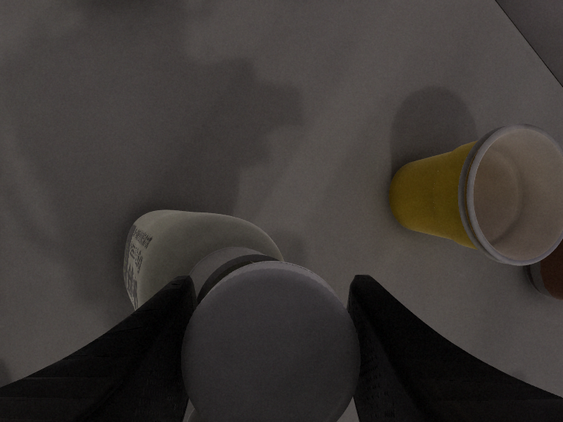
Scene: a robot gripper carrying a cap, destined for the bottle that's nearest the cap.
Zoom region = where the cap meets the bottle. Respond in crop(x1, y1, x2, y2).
crop(110, 182, 350, 422)
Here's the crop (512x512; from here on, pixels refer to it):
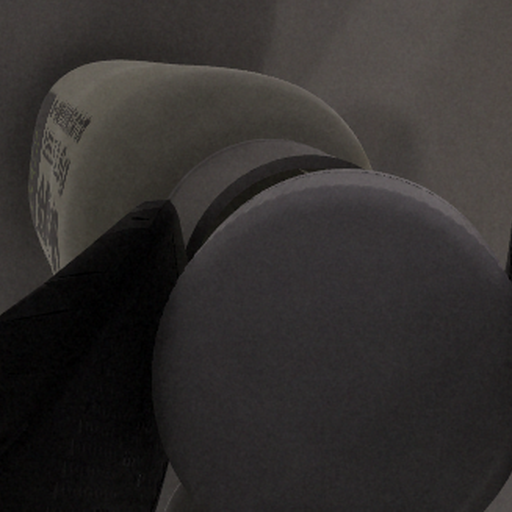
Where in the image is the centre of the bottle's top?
(305, 281)
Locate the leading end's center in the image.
(346, 337)
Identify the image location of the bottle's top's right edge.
(422, 270)
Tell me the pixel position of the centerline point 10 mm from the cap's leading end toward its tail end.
(344, 360)
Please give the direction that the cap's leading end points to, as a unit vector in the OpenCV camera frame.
[0.00, 0.03, 1.00]
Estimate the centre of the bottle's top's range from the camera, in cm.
13.5 cm
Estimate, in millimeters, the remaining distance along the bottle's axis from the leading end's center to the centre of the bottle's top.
16.8 mm
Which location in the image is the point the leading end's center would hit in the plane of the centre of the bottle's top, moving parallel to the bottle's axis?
(301, 302)
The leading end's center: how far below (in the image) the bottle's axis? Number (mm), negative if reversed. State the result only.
2.7
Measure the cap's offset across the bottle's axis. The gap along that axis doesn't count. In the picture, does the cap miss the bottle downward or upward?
It misses downward in the picture.
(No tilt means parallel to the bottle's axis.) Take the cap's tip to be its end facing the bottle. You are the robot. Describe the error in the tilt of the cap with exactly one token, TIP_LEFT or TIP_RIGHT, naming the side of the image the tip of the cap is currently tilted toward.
TIP_RIGHT
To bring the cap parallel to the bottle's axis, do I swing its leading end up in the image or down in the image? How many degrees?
3° up
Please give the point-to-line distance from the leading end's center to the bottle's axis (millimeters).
2.7
